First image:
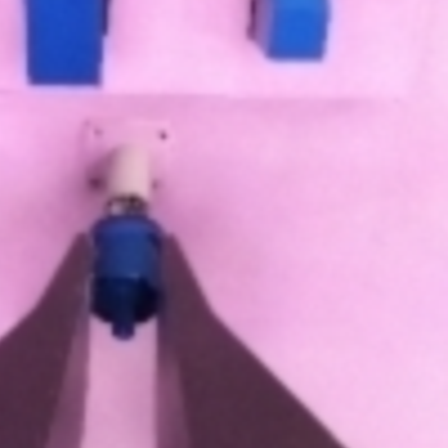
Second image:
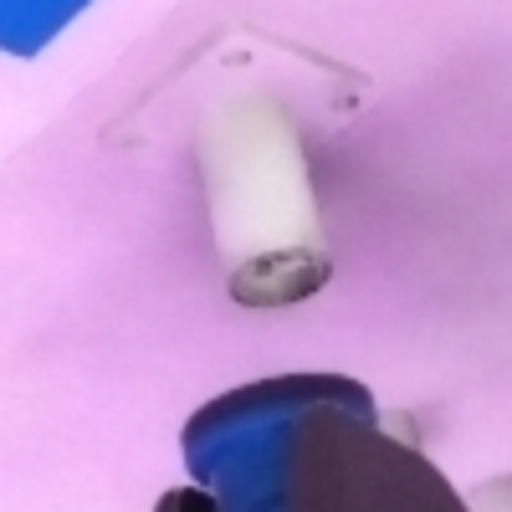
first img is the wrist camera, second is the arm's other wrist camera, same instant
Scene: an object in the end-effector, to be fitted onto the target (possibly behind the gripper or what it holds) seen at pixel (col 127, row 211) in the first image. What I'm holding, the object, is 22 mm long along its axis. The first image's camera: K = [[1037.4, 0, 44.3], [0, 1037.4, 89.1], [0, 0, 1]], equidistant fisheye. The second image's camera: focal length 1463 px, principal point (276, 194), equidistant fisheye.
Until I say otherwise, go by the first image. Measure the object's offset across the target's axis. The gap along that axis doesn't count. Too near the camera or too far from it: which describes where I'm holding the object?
Too near the camera.
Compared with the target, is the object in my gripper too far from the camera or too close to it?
It's too close to the camera.
